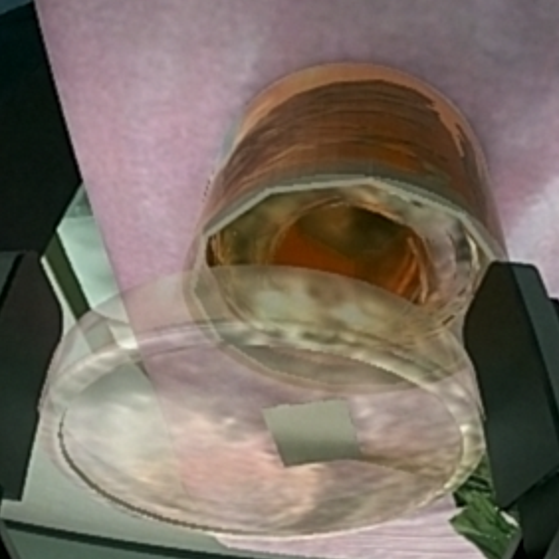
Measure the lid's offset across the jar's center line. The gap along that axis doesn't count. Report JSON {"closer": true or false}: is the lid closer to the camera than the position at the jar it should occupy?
{"closer": true}

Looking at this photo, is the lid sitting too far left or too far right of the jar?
It's sitting too far left.

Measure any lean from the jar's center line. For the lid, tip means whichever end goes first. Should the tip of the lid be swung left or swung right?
It should be swung right.

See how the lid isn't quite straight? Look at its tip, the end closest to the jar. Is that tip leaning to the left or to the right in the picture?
Left

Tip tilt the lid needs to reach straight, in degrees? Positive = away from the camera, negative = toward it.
-4°

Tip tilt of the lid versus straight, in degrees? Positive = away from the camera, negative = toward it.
+4°
